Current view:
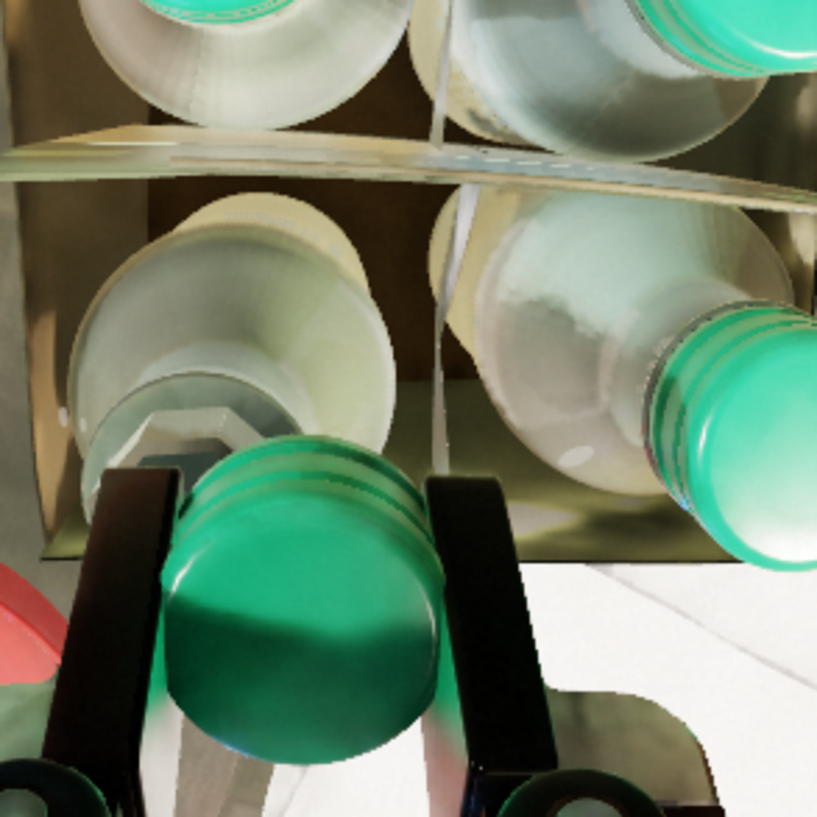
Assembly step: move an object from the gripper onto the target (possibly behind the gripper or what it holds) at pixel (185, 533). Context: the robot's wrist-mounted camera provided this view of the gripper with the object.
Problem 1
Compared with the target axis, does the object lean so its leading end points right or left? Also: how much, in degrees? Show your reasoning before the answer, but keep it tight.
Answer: Leading end at (305, 562)
10 mm back along its center line: (303, 609)
If it were straight, that would be at (305, 602)
The difference has a component of 0.5 px left
At about 11.65 px/mm, that's 0.5 / 11.65 = 0.0 mm
Its rear end leans asin(0.0 / 10) = 0° that way
Answer: 0°
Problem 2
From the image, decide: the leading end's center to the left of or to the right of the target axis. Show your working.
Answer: Leading end at (305, 562), target at (185, 533)
Gap along the axis ≈ 7.0 mm
Pushed straight on, it lands at (305, 538)
Its miss has a component of 119.2 px right
Scale that way ≈ 10.2 px/mm
Offset = 119.2 / 10.2 = 11.7 mm
Answer: right
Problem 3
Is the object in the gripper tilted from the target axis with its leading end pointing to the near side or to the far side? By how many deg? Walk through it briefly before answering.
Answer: Leading end at (305, 562)
10 mm back along its center line: (303, 609)
If it were straight, that would be at (305, 602)
The difference has a component of 7.0 px to the far side
At about 10.85 px/mm, that's 7.0 / 10.85 = 0.6 mm
Its rear end leans asin(0.6 / 10) = 3° that way, so its leading end points to the near side
Answer: near side, 3°
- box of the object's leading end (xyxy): [168, 432, 441, 682]
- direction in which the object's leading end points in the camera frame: [0.03, -0.40, 0.91]
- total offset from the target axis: 11.7 mm
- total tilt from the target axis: 4°
